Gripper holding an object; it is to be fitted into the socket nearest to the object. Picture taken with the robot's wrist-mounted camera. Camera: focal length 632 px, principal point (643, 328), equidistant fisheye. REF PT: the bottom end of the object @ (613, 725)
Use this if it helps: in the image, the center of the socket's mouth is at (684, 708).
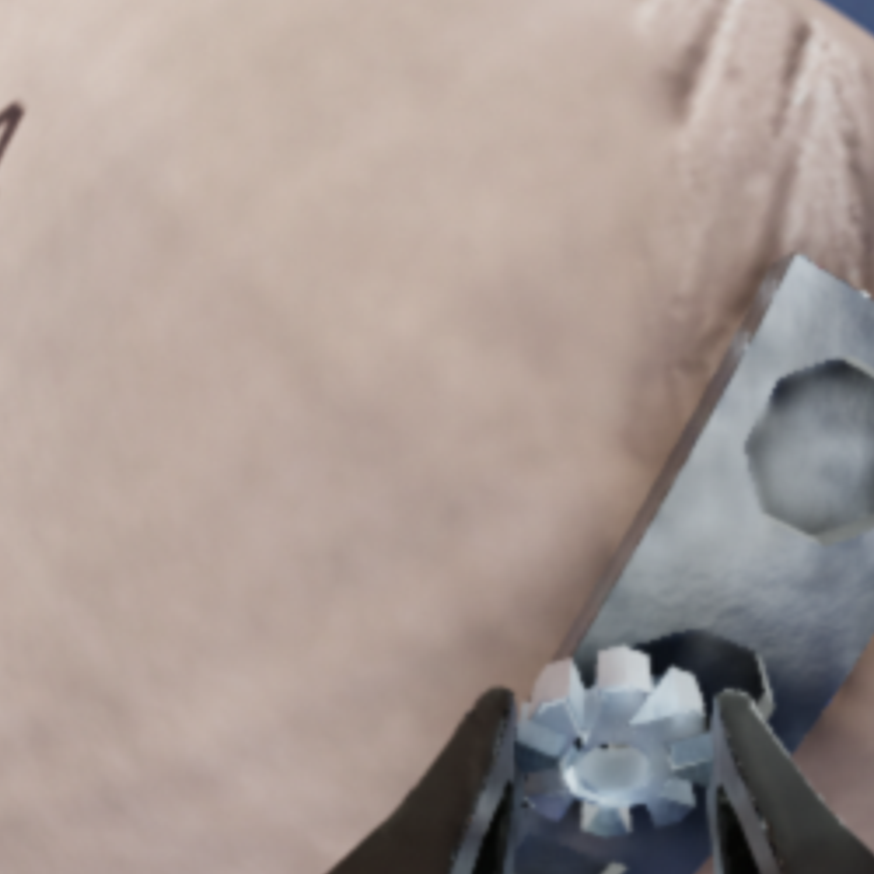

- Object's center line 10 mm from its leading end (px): (614, 761)
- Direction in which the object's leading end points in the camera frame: [-0.05, 0.00, 1.00]
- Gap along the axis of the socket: 0.95 cm
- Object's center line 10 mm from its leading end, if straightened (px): (615, 759)
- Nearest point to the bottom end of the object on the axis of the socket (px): (691, 736)
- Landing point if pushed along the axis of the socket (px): (612, 697)
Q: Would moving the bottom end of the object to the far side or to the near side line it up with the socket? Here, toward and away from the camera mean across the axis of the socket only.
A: Far side
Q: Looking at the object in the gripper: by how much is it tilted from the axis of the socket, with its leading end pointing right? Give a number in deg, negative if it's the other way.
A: +1
